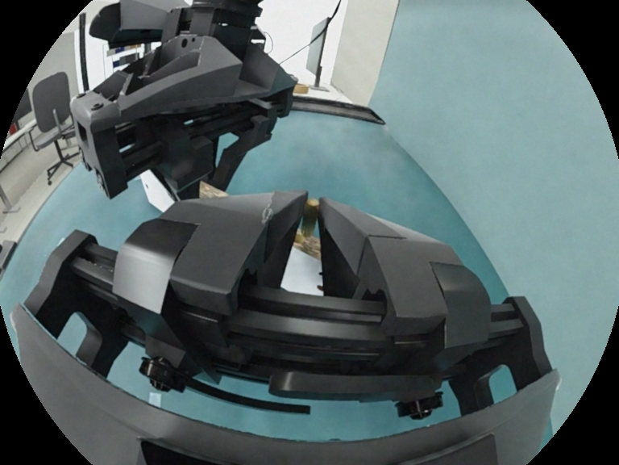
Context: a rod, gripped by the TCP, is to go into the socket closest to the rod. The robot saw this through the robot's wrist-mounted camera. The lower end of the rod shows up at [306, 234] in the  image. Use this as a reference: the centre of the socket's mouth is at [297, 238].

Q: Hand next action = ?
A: Move the rod 5 mm left and 2 mm farther from the camera. Then push it straight in.
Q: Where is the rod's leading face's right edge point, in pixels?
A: [312, 235]
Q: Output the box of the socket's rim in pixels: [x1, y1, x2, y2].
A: [291, 233, 304, 243]
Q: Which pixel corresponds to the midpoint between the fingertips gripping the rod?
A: [313, 200]
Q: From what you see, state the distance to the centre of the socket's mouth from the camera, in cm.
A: 13.5 cm
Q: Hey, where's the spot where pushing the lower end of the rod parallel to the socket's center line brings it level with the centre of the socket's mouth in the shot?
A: [304, 242]
